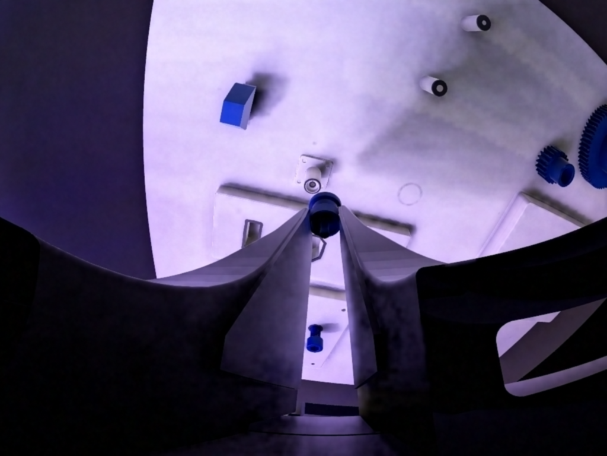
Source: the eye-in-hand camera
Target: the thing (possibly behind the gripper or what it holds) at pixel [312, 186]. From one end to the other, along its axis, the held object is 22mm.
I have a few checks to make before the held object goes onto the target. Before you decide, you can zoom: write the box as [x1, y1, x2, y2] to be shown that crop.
[280, 160, 380, 260]
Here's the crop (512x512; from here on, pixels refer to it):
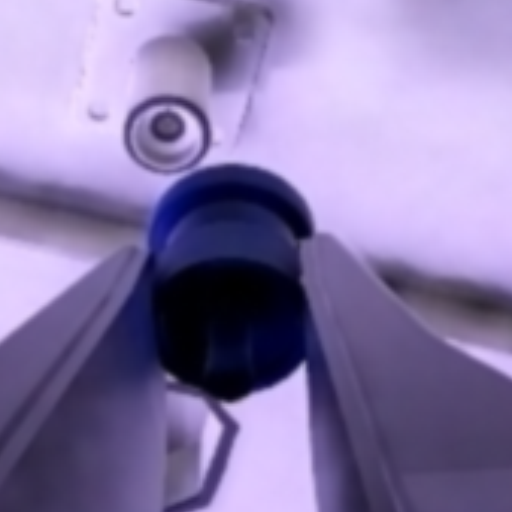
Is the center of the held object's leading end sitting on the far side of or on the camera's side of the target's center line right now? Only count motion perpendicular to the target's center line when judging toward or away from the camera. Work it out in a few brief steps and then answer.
Leading end at (232, 233), target at (167, 137)
Gap along the axis ≈ 14.3 mm
Pushed straight on, it lands at (230, 157)
Its miss has a component of 18.7 px away from the camera
Scale that way ≈ 9.28 px/mm
Offset = 18.7 / 9.28 = 2.0 mm
=> far side
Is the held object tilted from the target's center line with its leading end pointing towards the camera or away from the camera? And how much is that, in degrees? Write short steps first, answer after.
If it were straight, the held object would be seen about 31° from end-on
It's seen about 32° from end-on
Its tail end leans 32 - 31 = 1° away from the camera, so its leading end points towards the camera
=> 1 degree towards
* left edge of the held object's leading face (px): (148, 231)
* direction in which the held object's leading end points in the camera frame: [0.06, -0.59, 0.80]
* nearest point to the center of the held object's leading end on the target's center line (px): (162, 212)
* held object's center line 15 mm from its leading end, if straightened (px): (234, 331)
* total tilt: 1 degree
